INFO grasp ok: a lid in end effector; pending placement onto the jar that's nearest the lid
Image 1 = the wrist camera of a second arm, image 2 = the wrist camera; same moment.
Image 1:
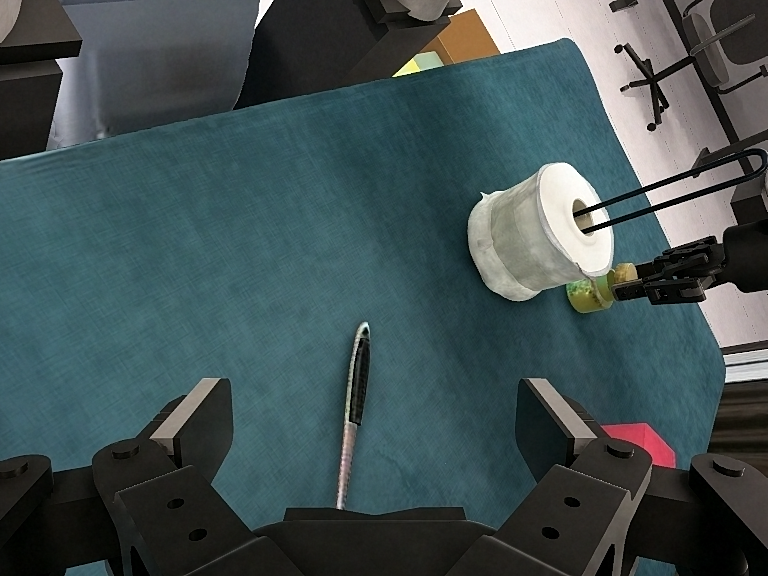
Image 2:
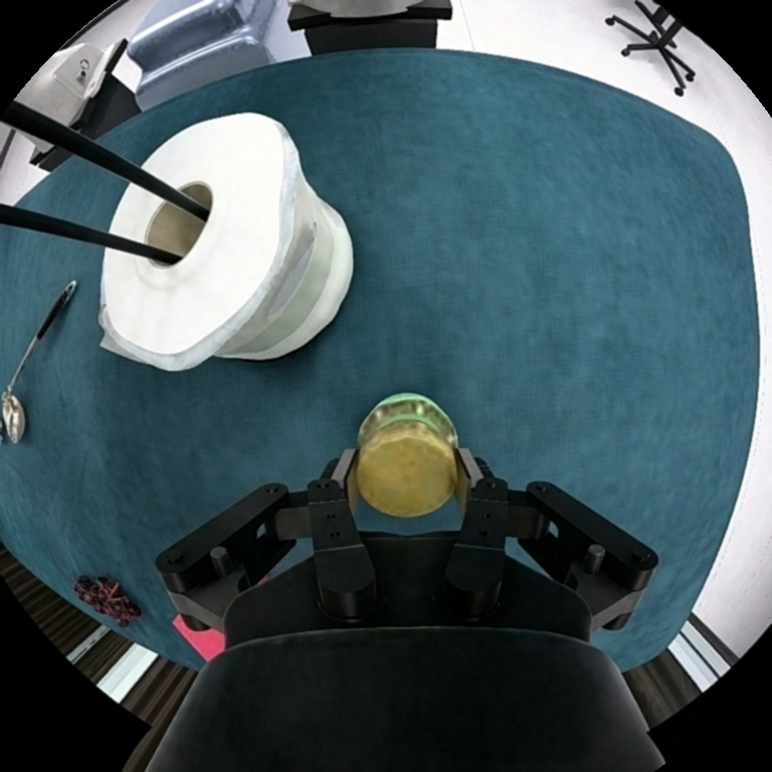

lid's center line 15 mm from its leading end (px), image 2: (406, 481)
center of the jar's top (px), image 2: (407, 458)
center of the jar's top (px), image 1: (614, 283)
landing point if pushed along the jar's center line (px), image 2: (406, 458)
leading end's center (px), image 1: (620, 282)
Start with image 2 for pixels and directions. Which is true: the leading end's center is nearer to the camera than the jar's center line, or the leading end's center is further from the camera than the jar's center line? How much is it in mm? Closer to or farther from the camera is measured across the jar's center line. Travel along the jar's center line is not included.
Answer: nearer, 0.1 mm
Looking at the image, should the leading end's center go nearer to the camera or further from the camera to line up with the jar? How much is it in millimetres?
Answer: further, 0.1 mm
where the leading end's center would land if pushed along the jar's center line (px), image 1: (614, 283)
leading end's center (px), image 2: (406, 463)
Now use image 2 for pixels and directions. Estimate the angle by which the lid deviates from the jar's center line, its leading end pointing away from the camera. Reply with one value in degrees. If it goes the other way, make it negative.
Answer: -15
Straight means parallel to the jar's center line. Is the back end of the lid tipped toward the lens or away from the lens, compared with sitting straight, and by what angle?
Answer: Away from the lens, 15°
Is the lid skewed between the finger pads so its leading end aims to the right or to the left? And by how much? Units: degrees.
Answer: 0 deg
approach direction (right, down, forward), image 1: [-0.62, 0.26, 0.74]
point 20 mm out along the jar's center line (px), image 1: (629, 279)
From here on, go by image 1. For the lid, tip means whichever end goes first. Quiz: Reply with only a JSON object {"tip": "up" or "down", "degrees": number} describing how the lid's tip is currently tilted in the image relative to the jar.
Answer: {"tip": "up", "degrees": 14}
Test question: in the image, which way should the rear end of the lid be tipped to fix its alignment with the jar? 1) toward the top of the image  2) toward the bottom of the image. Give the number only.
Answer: 1
